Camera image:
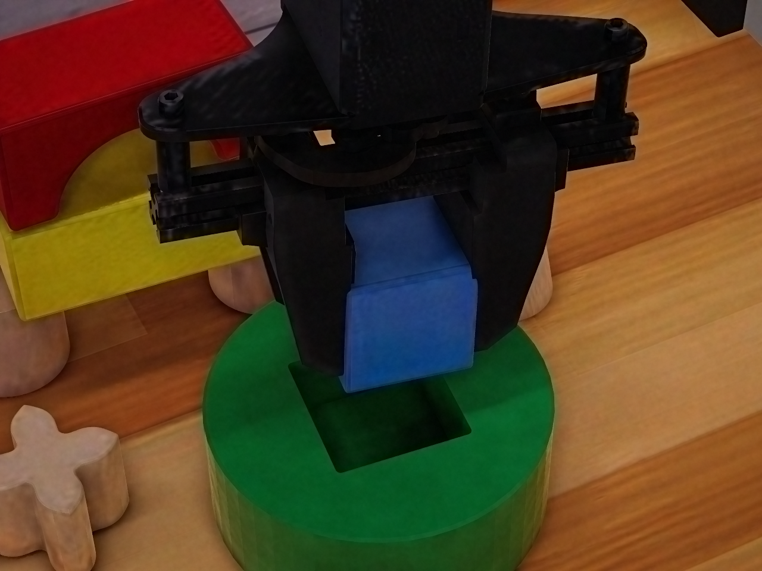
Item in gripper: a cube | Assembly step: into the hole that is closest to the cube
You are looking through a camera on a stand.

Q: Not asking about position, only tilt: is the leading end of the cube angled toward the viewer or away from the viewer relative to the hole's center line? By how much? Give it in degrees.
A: toward, 6°
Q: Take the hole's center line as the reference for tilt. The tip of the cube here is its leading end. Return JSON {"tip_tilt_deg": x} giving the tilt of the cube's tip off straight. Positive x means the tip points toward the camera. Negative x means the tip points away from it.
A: {"tip_tilt_deg": 6}
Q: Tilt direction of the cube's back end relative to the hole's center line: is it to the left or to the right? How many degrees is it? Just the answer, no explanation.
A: right, 2°
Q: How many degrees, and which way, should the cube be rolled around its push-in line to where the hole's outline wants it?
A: 3° counterclockwise.
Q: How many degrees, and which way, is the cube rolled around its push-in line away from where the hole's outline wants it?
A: 3° clockwise.
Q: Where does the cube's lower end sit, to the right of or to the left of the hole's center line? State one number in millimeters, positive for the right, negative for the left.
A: 2.2
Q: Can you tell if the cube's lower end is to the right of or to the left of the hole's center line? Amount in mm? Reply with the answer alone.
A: right, 2.2 mm
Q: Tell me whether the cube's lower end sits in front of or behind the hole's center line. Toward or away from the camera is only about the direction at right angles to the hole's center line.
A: behind
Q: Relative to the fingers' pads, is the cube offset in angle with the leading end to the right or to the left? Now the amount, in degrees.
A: 0°
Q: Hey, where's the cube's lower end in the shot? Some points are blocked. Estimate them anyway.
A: (387, 336)
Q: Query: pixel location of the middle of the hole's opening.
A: (378, 397)
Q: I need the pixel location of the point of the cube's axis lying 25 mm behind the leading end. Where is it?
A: (390, 247)
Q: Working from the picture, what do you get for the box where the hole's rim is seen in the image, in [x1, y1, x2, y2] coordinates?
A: [286, 326, 473, 474]
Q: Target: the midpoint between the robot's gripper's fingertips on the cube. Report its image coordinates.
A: (391, 326)
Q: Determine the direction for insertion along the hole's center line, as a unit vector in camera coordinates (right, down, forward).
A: [0.01, 0.69, 0.72]
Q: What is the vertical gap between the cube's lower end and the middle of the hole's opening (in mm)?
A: 14.2 mm
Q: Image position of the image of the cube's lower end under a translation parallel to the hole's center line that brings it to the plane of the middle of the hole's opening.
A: (388, 379)
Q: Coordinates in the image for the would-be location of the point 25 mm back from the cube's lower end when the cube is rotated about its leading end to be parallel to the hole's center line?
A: (387, 255)
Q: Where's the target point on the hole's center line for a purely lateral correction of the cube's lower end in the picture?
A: (377, 355)
